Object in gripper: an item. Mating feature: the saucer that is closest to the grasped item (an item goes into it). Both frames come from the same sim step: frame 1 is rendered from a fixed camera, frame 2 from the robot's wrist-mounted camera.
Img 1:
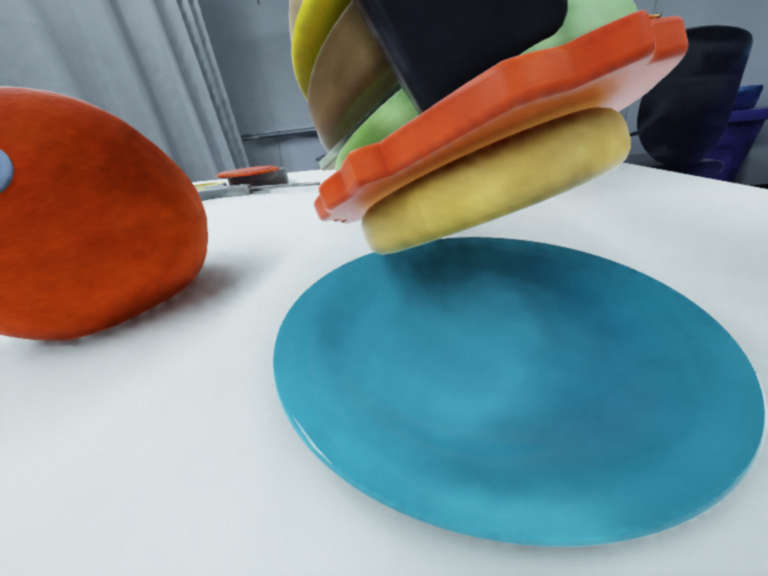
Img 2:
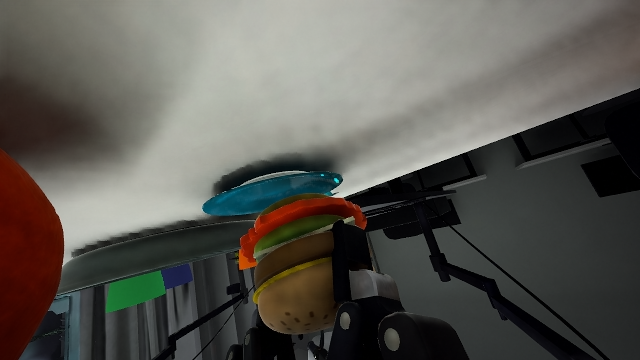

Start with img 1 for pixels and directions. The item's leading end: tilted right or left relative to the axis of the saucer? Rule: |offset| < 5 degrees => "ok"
Right
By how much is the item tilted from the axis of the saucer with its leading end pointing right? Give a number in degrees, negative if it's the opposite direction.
21
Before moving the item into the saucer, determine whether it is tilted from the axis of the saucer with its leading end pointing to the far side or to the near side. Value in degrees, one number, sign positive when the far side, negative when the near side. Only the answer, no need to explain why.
-14
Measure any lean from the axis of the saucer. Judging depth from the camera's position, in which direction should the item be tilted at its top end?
Toward the camera's position
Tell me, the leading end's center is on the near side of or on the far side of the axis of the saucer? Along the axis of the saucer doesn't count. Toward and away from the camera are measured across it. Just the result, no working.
Far side
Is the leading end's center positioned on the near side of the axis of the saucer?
No
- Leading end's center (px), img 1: [484, 218]
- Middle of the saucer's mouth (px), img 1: [468, 301]
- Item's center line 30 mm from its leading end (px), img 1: [446, 101]
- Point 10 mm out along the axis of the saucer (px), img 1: [469, 267]
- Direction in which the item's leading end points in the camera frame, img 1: [0.36, 0.92, 0.14]
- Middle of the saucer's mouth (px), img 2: [278, 197]
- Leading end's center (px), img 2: [299, 217]
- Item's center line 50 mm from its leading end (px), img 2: [316, 294]
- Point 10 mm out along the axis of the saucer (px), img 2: [281, 210]
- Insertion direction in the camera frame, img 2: [-0.25, -0.94, 0.23]
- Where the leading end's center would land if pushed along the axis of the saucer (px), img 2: [293, 192]
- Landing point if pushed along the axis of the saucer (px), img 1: [479, 280]
